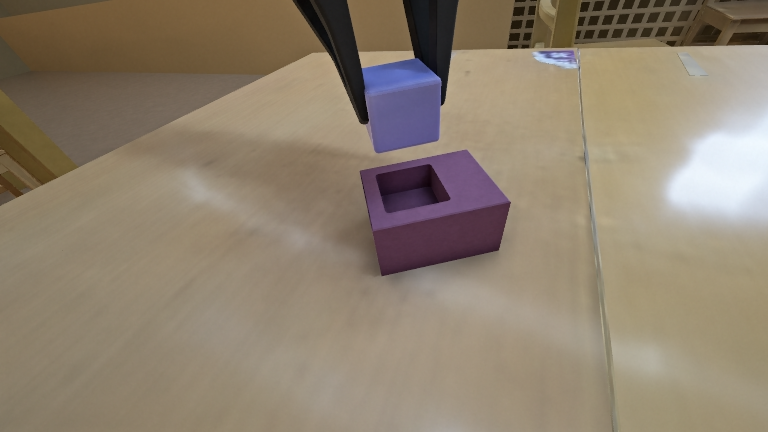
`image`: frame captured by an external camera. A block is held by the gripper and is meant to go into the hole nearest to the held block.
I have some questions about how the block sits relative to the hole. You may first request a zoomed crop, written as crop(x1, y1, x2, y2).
crop(270, 20, 530, 280)
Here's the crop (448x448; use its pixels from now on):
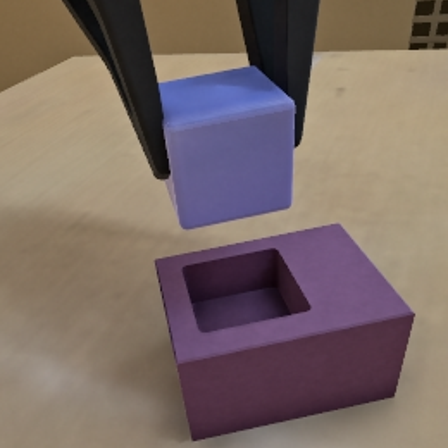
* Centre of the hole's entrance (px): [241, 286]
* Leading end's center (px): [223, 194]
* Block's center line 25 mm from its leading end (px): [215, 95]
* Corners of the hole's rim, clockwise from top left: [180, 266], [276, 247], [313, 310], [199, 334]
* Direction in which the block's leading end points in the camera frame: [0.11, 0.71, 0.69]
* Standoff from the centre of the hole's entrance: 27 mm
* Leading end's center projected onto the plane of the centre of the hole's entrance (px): [230, 277]
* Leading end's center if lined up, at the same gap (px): [236, 202]
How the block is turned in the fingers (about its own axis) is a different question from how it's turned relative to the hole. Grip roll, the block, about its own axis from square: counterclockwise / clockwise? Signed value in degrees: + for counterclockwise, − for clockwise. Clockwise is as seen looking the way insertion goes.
0
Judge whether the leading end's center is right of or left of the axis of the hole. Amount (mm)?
Left, 3 mm
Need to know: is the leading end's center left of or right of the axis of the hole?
Left
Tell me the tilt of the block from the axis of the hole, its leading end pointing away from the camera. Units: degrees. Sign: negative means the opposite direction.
1
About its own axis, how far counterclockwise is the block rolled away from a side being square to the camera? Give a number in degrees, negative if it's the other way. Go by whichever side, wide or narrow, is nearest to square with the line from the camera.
12
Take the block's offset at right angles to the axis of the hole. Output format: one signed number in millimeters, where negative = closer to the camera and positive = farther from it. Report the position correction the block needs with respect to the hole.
-5
